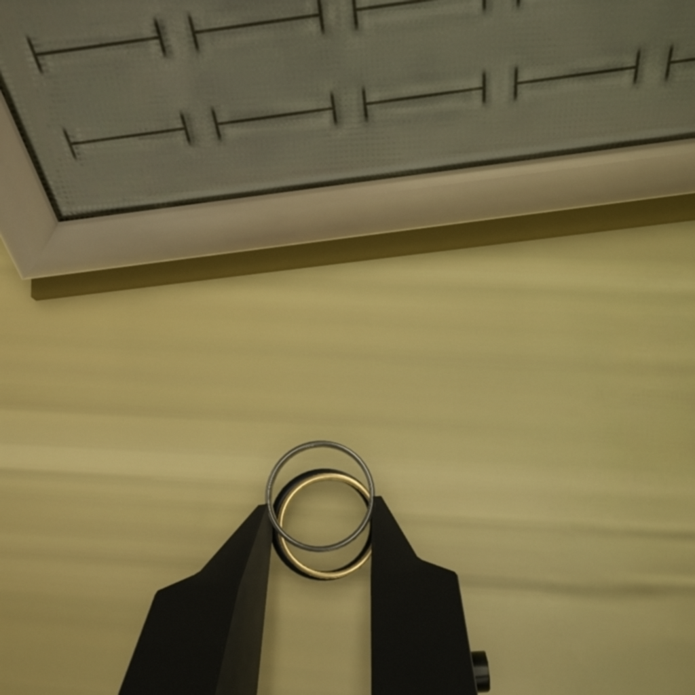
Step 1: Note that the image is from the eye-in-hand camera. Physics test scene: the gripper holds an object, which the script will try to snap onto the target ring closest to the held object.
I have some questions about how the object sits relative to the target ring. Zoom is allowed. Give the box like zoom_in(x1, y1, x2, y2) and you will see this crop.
zoom_in(200, 370, 480, 650)
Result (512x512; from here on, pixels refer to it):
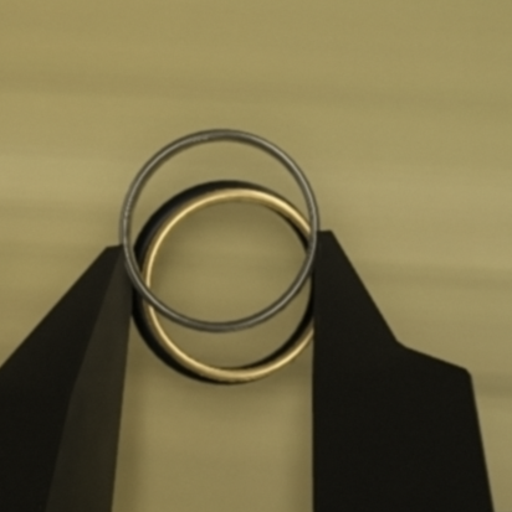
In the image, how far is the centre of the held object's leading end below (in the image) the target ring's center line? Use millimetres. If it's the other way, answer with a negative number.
-4
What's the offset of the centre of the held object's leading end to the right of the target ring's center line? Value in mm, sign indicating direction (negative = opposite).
0
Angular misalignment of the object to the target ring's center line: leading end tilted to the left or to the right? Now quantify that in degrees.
Right, 1 degree
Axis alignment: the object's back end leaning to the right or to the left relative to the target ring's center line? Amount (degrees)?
Left, 1 degree
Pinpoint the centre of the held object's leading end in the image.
(221, 231)
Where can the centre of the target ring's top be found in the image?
(235, 282)
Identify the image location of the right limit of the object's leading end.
(321, 230)
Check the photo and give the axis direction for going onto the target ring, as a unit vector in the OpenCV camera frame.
[0.06, 0.29, 0.96]
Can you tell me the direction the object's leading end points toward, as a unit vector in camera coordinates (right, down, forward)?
[0.07, 0.31, 0.95]
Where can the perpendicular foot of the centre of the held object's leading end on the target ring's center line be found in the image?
(224, 273)
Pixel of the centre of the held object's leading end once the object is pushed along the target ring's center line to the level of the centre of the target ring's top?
(231, 243)
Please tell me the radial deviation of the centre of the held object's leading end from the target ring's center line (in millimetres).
4 mm
